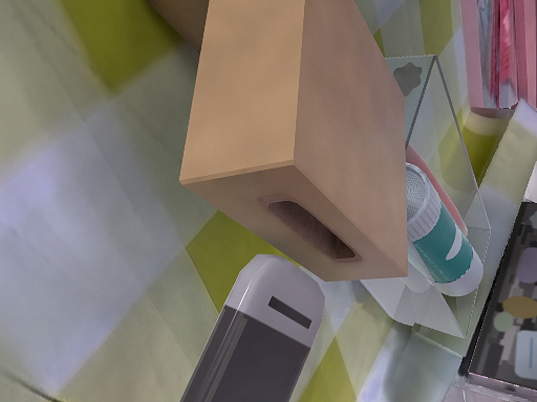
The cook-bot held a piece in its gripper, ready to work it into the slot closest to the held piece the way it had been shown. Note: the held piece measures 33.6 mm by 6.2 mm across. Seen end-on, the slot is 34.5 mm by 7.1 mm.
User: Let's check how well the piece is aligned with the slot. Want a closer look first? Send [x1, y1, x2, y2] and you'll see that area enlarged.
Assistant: [180, 122, 460, 402]
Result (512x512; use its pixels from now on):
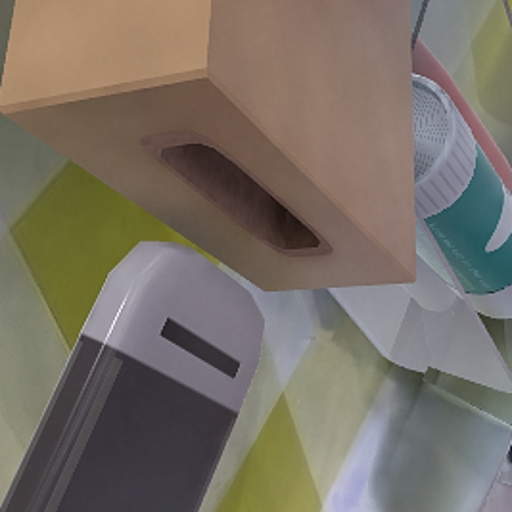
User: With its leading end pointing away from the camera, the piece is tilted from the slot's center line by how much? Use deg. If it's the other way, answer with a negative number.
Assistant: -7
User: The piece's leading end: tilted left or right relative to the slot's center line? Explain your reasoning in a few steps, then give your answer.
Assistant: Leading end at x=214, y=270
20 mm back along its center line: x=147, y=423
If it were straight, that would be at x=203, y=437
The difference has a component of 58.0 px left
At about 8.55 px/mm, that's 58.0 / 8.55 = 6.8 mm
Its tail end leans asin(6.8 / 20) = 20° that way, so its leading end points right
Final answer: Right
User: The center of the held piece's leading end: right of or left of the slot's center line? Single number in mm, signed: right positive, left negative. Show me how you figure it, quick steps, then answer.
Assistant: Leading end at x=214, y=270, slot at x=248, y=203
Gap along the axis ≈ 5.4 mm
Pushed straight in, it lands at x=216, y=228
Its miss has a component of 29.6 px left
Scale that way ≈ 8.29 px/mm
Offset = 29.6 / 8.29 = 3.6 mm
Final answer: -3.6
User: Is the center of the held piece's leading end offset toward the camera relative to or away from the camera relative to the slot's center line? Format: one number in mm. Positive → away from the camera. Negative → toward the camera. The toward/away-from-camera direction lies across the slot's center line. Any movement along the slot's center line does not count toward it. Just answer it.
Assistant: 9.8
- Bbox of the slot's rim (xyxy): [148, 141, 328, 250]
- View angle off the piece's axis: 81 deg
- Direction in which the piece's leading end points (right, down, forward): [0.41, -0.88, 0.24]
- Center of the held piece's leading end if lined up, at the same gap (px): x=245, y=247
